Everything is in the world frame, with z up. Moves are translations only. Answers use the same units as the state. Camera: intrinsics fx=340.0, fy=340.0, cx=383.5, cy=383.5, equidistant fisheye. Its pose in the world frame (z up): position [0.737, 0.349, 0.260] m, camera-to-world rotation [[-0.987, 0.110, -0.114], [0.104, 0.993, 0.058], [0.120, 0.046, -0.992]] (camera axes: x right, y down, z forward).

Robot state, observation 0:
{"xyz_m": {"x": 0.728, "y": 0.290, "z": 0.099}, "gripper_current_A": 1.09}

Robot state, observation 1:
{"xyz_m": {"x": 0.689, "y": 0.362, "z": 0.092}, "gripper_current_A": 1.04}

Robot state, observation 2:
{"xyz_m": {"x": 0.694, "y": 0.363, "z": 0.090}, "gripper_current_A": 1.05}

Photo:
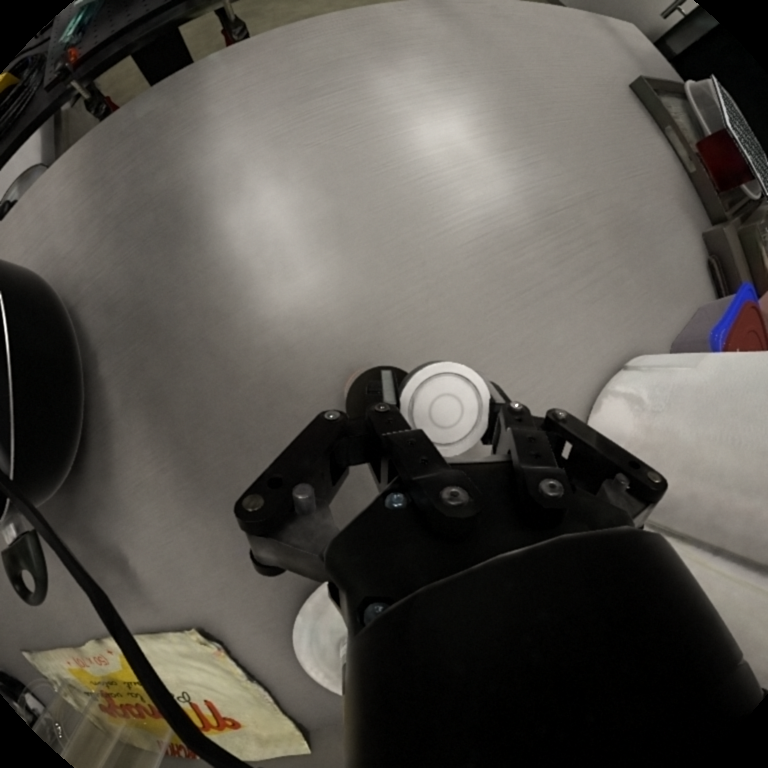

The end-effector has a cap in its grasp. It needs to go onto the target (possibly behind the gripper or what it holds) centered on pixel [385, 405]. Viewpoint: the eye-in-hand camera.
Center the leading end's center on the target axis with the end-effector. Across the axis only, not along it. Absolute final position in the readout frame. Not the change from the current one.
{"x": 0.715, "y": 0.363, "z": 0.090}
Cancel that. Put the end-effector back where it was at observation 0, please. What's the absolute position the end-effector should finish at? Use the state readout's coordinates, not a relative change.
{"x": 0.728, "y": 0.290, "z": 0.099}
